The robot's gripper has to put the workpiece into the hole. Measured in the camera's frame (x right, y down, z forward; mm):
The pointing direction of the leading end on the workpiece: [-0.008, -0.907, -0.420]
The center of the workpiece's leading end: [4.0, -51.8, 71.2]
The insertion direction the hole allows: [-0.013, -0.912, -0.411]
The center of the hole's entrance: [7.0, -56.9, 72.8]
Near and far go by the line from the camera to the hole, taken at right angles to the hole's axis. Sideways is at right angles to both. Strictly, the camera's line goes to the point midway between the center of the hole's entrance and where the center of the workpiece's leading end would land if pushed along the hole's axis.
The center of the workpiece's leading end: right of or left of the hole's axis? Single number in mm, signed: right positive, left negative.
-2.8

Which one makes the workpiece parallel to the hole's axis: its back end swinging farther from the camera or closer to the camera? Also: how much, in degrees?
closer, 1°

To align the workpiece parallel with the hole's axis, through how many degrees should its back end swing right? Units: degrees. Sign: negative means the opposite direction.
0

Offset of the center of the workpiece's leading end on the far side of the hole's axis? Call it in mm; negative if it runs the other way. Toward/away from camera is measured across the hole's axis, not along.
-3.7
